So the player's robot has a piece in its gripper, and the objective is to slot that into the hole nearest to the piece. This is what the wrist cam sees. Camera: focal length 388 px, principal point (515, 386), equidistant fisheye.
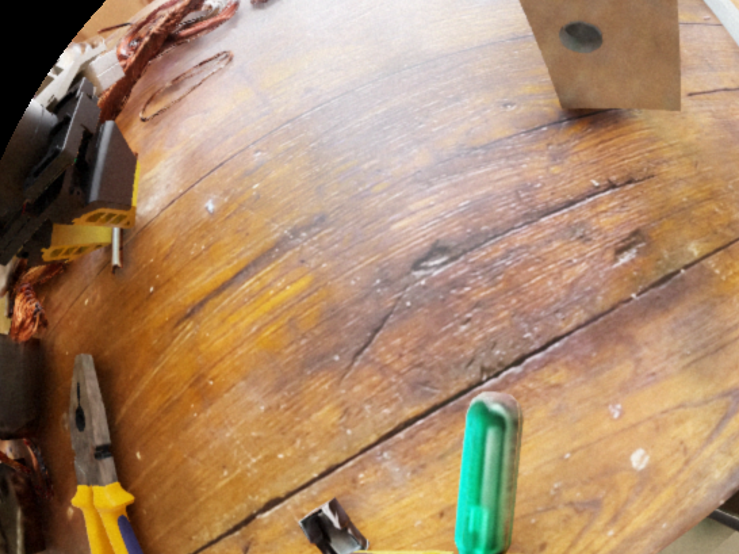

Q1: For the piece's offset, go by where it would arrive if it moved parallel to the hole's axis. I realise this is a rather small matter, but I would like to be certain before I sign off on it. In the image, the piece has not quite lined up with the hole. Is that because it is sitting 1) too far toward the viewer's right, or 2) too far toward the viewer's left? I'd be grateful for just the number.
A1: 2
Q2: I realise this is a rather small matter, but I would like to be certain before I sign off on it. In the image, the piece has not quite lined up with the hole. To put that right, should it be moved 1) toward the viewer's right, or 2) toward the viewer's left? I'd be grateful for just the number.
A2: 1
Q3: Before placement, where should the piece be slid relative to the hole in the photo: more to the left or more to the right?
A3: It should be slid more to the right.
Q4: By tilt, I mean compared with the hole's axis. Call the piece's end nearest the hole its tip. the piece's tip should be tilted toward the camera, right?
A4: yes
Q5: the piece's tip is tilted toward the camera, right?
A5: no
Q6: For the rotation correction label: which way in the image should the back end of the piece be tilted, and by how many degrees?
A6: Left, 5°
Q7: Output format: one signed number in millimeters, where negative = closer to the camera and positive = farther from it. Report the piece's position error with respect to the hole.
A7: 5
